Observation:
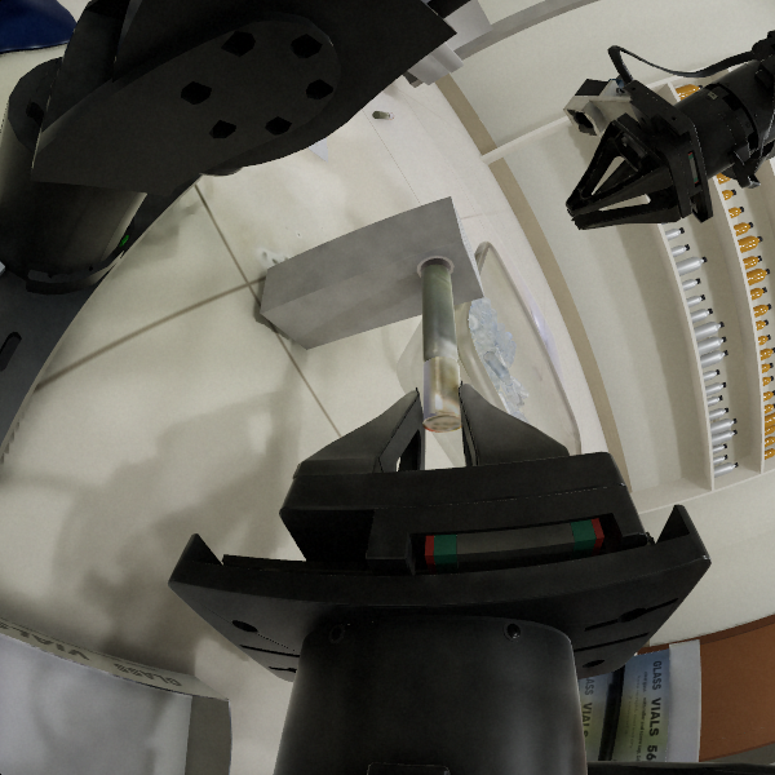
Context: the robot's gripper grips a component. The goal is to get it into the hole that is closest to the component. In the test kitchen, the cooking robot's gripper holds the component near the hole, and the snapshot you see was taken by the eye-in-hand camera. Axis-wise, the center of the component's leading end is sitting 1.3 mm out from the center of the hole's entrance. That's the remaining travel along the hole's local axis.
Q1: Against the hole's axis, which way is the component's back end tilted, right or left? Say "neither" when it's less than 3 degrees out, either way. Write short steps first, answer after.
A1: Leading end at x=435, y=273
50 mm back along its center line: x=440, y=355
If it were straight, that would be at x=448, y=360
The difference has a component of 7.5 px left
At about 2.36 px/mm, that's 7.5 / 2.36 = 3.2 mm
Its back end leans asin(3.2 / 50) = 4° that way, so its leading end points right
=> left
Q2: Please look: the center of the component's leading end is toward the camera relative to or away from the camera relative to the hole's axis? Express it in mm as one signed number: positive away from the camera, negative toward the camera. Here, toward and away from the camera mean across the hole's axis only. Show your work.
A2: Leading end at x=435, y=273, hole at x=435, y=268
Gap along the axis ≈ 1.3 mm
Pushed straight in, it lands at x=435, y=271
Its miss has a component of 3.1 px away from the camera
Scale that way ≈ 1.33 px/mm
Offset = 3.1 / 1.33 = 2.3 mm
=> 2.3
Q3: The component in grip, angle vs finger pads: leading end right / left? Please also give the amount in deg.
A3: right, 2 degrees
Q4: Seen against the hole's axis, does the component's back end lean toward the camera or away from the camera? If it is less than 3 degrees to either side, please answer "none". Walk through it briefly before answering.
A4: If it were straight, the component would be seen about 48° from end-on
It's seen about 42° from end-on
Its back end leans 48 - 42 = 6° toward the camera, so its leading end points away from the camera
=> toward
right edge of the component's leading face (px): x=450, y=272
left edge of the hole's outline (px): x=420, y=271
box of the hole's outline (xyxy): [420, 258, 450, 278]
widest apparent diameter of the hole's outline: 31 px
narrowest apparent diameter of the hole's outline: 20 px
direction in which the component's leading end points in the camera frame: [0.03, -0.86, 0.51]
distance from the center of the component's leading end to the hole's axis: 2.3 mm
